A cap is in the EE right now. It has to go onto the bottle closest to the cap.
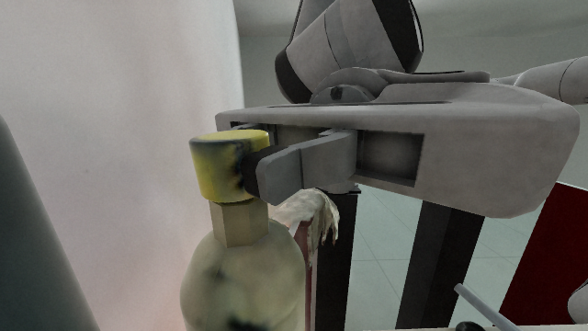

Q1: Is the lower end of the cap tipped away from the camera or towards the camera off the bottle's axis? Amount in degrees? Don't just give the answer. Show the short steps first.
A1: If it were straight, the cap would be seen about 69° from end-on
It's seen about 66° from end-on
Its back end leans 69 - 66 = 3° towards the camera, so its lower end points away from the camera
Answer: away, 3°
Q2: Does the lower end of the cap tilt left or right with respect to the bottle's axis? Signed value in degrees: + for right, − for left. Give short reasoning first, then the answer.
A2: Lower end at (239,185)
20 mm back along its center line: (232,145)
If it were straight, that would be at (234,144)
The difference has a component of 2.7 px left
At about 2.31 px/mm, that's 2.7 / 2.31 = 1.2 mm
Its back end leans asin(1.2 / 20) = 3° that way, so its lower end points right
Answer: 3
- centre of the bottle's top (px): (239,192)
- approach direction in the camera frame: [0.01, 0.96, 0.28]
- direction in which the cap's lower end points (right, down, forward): [0.05, 0.94, 0.33]
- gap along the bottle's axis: 3.8 mm
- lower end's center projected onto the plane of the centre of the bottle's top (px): (239,192)
